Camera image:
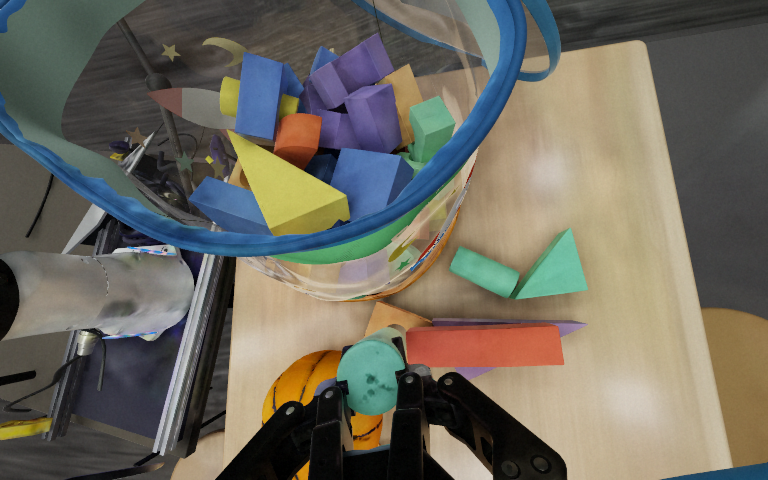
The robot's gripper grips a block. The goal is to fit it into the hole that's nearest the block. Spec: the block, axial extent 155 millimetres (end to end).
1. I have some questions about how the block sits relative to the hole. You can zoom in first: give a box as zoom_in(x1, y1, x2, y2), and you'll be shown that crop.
zoom_in(320, 290, 440, 410)
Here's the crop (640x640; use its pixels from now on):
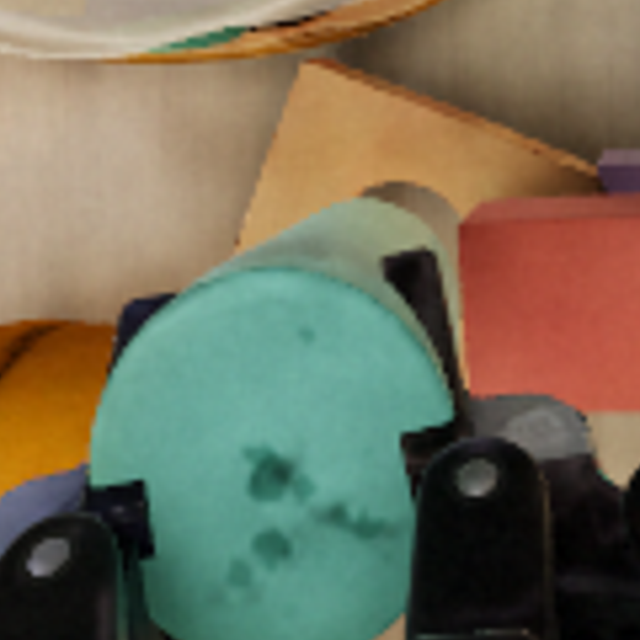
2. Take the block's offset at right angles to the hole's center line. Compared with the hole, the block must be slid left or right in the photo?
Left
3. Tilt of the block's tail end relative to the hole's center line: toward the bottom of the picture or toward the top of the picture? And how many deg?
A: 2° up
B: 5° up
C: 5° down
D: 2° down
B
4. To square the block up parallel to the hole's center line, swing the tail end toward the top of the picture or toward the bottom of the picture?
down
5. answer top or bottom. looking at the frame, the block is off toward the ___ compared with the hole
top
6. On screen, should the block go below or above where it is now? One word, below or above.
below
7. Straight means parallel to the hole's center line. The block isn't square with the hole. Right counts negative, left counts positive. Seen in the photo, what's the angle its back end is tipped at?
-7°
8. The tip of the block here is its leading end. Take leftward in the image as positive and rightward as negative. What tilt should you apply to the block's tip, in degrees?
-7°
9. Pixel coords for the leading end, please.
(364, 296)
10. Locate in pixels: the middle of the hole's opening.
(398, 267)
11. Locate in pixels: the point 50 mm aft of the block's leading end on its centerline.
(344, 327)
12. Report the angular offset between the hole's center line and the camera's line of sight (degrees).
13°
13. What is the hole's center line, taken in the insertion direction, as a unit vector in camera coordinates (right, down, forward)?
[0.20, 0.17, 0.96]
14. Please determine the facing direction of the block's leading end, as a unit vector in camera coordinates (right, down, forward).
[0.08, 0.25, 0.96]
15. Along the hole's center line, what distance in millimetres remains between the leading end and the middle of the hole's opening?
Hard to tell when looking along the axis: roughly 50 to 89 mm. A look from the side would help.
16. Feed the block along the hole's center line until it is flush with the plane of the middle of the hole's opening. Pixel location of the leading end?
(414, 248)
